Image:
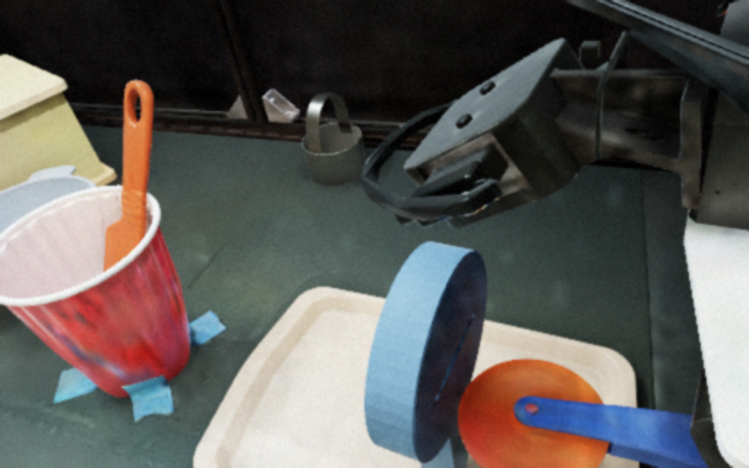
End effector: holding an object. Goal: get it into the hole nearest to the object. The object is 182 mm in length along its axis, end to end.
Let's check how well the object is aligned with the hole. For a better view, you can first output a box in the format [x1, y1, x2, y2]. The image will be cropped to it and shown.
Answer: [409, 128, 749, 468]
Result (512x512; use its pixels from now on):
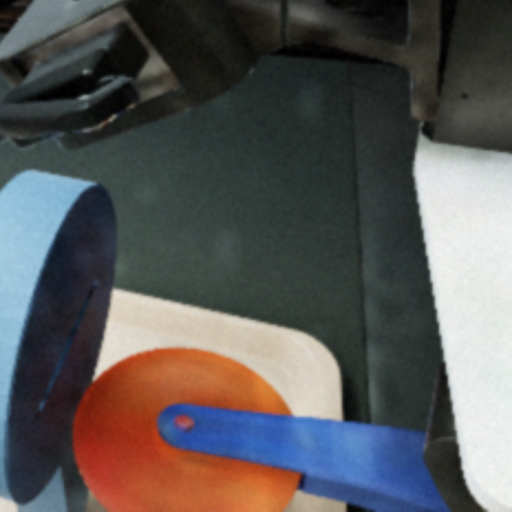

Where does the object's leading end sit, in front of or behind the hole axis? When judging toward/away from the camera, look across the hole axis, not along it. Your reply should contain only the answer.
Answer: behind

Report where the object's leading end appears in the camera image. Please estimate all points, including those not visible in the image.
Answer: [78, 405]

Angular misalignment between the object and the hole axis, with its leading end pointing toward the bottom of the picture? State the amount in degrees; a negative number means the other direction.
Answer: 1

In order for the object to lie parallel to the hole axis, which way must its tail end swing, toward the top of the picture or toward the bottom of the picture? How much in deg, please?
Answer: 1 degree down

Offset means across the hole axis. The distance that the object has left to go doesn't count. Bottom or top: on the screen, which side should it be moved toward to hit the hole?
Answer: top

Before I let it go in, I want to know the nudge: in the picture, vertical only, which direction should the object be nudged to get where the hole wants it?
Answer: Up

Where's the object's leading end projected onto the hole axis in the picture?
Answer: [77, 343]

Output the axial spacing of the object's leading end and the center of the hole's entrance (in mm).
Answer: 2.1

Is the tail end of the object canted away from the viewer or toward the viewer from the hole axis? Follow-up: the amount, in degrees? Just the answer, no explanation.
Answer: 2 degrees toward

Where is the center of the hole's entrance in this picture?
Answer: [69, 341]

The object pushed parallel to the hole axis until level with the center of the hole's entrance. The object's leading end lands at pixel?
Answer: [71, 403]
